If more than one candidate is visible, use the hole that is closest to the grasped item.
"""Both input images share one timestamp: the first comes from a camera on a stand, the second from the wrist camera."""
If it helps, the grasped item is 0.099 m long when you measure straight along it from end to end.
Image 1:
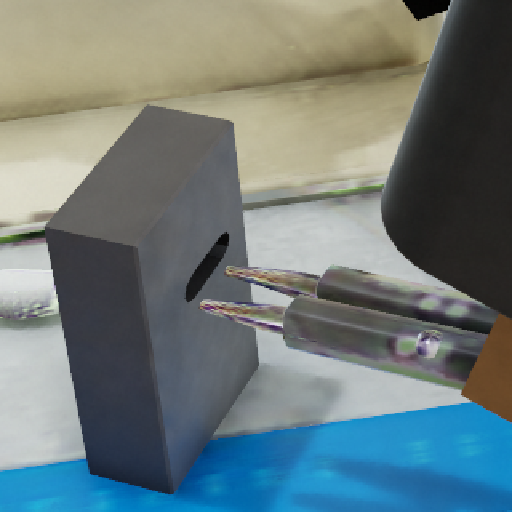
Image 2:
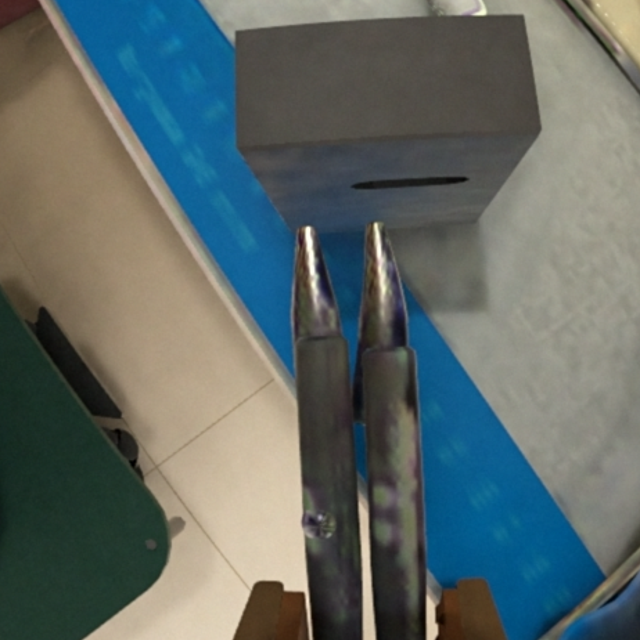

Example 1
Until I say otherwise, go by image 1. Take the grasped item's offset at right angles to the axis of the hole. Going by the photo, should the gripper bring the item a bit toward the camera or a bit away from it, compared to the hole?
A bit away from the camera, 12 mm.
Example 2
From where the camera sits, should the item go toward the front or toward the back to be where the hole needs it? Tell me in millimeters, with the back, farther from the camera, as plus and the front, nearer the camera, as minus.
+12 mm
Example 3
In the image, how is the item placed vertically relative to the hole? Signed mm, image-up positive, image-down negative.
-3 mm
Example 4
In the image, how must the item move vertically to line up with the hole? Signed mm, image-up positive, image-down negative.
+3 mm
